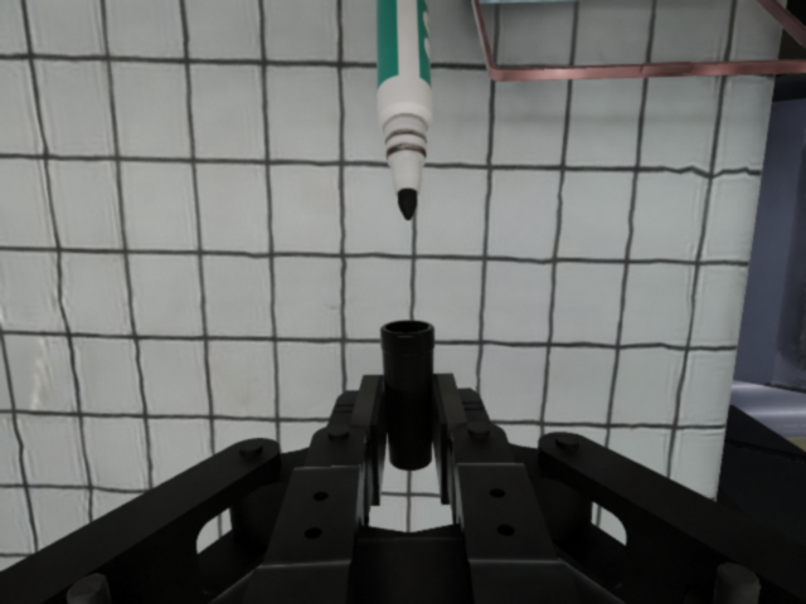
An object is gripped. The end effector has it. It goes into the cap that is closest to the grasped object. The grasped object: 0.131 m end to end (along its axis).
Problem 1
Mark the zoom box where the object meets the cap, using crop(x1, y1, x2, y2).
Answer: crop(220, 130, 550, 460)
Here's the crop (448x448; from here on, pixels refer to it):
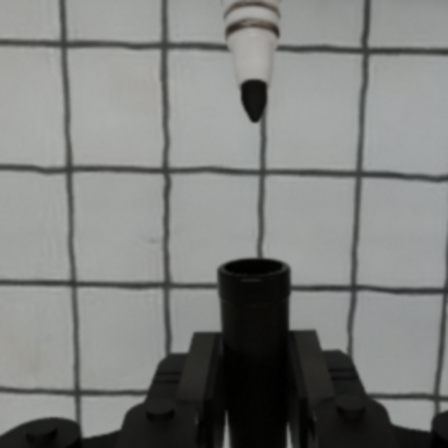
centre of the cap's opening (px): (253, 266)
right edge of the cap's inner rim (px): (283, 265)
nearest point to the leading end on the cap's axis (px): (250, 120)
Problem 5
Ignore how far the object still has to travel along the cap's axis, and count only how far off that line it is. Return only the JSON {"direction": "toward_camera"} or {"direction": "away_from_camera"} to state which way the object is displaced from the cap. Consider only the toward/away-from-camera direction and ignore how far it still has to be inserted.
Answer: {"direction": "toward_camera"}
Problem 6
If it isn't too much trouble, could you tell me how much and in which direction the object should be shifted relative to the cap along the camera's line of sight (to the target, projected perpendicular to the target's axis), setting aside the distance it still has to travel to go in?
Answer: 5 mm away from the camera
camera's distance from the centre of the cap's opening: 14.6 cm
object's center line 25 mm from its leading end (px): (251, 14)
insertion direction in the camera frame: [0.03, 0.97, 0.22]
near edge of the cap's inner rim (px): (253, 275)
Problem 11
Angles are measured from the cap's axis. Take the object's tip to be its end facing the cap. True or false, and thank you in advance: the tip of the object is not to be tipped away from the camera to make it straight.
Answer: False
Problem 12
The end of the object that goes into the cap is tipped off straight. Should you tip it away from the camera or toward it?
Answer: away
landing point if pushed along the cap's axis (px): (258, 272)
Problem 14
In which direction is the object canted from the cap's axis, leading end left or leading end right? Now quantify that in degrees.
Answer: 0°
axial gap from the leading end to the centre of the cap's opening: 32 mm
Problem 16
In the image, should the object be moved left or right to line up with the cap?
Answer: Left
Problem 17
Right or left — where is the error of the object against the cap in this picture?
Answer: Right
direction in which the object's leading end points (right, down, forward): [0.02, 0.95, -0.30]
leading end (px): (254, 121)
